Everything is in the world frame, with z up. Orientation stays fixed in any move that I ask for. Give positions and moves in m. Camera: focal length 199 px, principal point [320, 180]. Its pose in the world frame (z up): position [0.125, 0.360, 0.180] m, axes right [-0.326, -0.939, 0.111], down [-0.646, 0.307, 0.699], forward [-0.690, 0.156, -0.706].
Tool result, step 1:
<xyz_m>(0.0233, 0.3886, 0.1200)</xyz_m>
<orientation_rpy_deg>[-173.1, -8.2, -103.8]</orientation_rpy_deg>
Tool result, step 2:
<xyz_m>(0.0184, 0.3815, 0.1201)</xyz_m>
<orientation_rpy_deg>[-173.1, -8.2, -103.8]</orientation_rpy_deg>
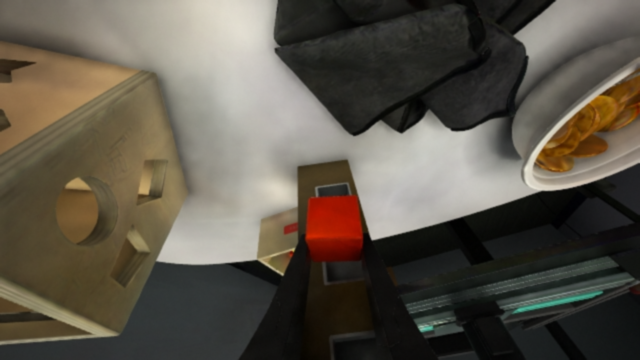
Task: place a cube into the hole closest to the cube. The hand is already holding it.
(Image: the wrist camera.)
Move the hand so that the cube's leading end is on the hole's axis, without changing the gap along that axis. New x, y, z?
(0.0173, 0.3764, 0.1201)

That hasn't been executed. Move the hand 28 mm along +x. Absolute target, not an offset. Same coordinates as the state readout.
(0.0464, 0.3815, 0.1201)
